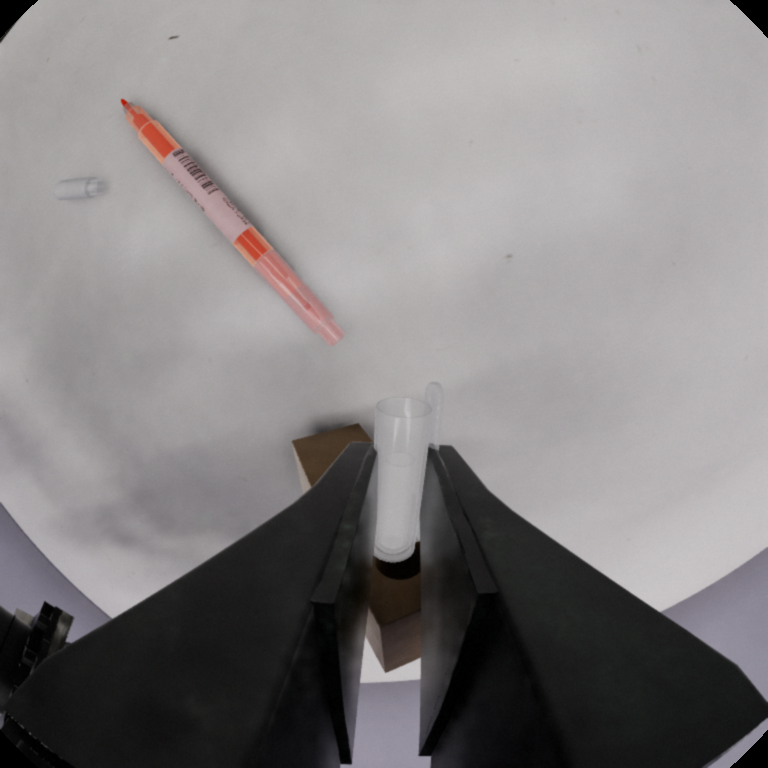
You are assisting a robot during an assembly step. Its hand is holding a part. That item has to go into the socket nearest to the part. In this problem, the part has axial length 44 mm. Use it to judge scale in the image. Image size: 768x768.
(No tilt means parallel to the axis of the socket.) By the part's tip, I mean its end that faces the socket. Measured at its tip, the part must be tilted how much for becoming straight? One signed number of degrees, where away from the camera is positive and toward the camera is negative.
+8°

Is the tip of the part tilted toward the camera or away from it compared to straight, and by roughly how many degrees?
Toward the camera, 8°

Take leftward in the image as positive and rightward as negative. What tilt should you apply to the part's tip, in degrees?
-5°

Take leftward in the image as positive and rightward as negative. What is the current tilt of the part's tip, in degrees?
5°

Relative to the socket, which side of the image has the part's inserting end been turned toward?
Left

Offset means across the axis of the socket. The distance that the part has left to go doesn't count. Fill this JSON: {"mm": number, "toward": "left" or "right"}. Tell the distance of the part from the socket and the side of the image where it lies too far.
{"mm": 2, "toward": "left"}

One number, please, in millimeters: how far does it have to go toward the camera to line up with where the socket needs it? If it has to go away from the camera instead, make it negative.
-2 mm

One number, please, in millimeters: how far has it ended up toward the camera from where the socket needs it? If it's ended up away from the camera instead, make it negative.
+2 mm
